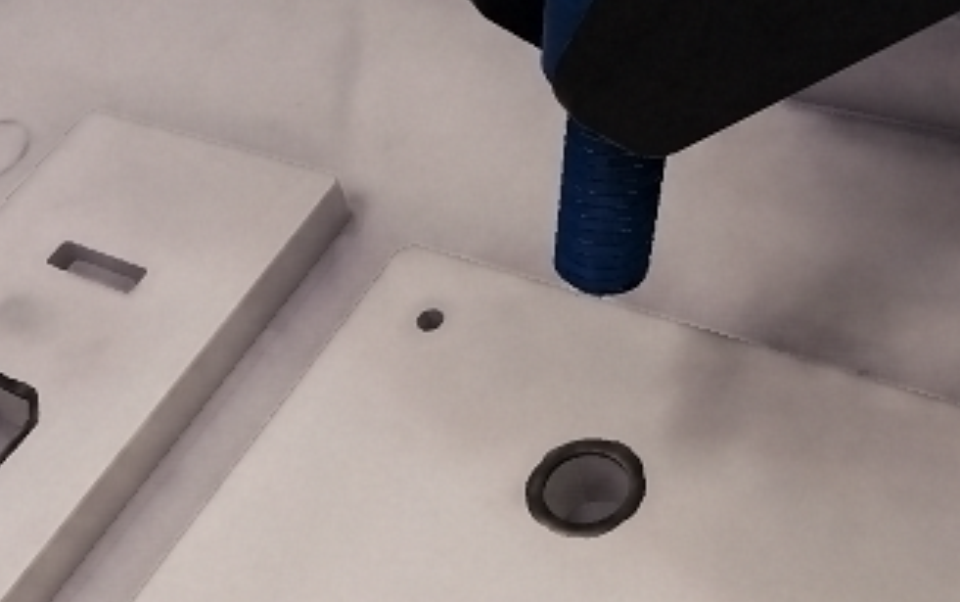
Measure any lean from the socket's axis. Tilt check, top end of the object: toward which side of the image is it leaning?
Right
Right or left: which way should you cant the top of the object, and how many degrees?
Left, 14 degrees
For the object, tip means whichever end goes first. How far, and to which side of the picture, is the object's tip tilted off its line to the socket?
14° to the left
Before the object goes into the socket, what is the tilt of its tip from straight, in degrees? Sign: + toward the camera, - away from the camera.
+5°
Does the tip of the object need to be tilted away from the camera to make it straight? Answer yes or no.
yes
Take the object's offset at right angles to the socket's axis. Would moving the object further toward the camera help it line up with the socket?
Yes
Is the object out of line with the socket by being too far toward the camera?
No
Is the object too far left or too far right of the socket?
right
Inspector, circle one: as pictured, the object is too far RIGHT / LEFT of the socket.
Right
